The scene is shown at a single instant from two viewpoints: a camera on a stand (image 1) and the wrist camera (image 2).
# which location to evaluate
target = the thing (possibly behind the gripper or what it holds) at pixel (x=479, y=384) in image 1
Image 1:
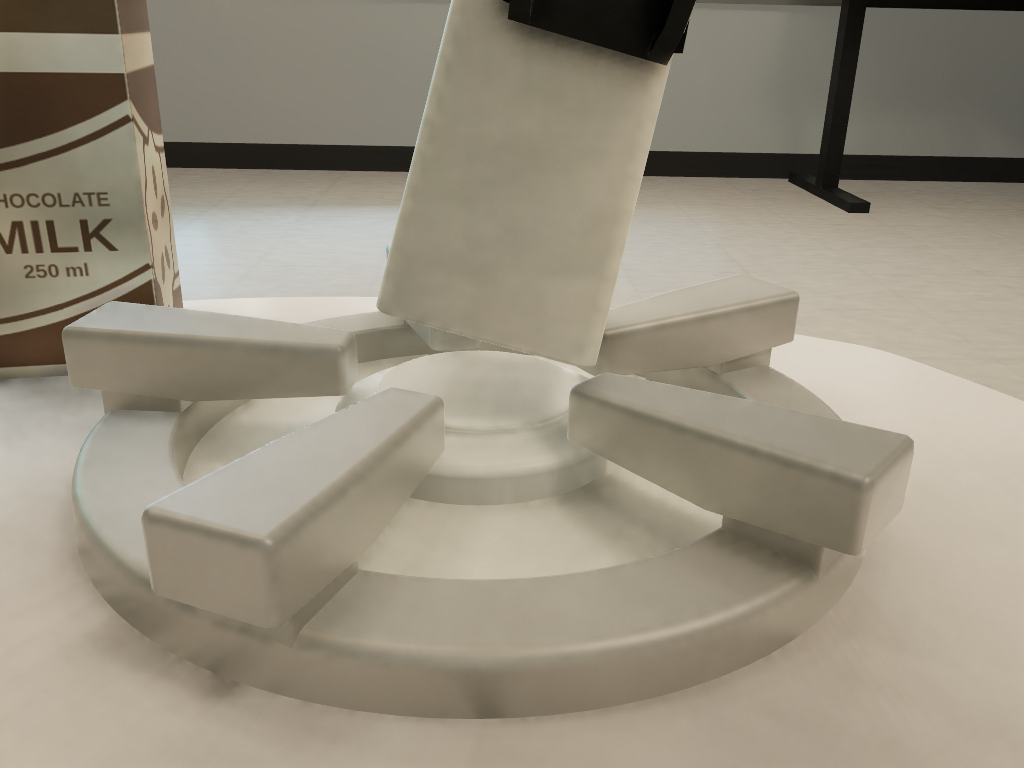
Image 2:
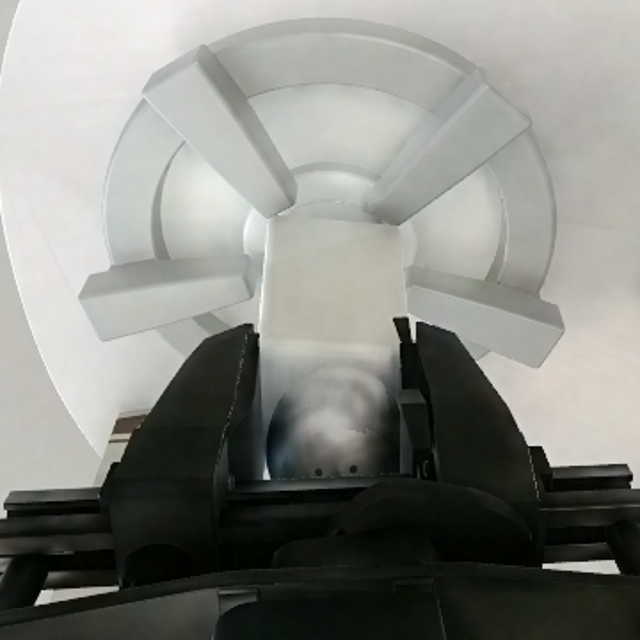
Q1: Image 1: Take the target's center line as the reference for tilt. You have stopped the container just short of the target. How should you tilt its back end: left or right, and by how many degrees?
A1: Left, 12.2°
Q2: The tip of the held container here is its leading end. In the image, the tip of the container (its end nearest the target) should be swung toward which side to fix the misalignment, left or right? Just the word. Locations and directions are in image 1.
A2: right
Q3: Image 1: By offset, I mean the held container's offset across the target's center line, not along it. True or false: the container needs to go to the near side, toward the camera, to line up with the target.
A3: False
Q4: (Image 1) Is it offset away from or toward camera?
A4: Toward
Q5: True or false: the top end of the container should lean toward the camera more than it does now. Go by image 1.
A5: False
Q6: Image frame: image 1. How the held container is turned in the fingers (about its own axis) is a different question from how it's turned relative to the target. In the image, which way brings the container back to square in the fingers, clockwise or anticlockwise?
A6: anticlockwise
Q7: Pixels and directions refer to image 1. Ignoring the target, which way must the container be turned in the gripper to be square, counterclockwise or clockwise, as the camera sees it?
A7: It must be turned counterclockwise in the gripper.
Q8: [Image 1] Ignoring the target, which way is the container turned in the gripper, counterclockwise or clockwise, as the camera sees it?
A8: It's turned clockwise in the gripper.
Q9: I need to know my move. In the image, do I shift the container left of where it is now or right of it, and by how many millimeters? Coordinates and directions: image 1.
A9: Left of it, 3.1 mm
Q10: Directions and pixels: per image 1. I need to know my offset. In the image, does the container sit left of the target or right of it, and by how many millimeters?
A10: Right of it, 3.1 mm
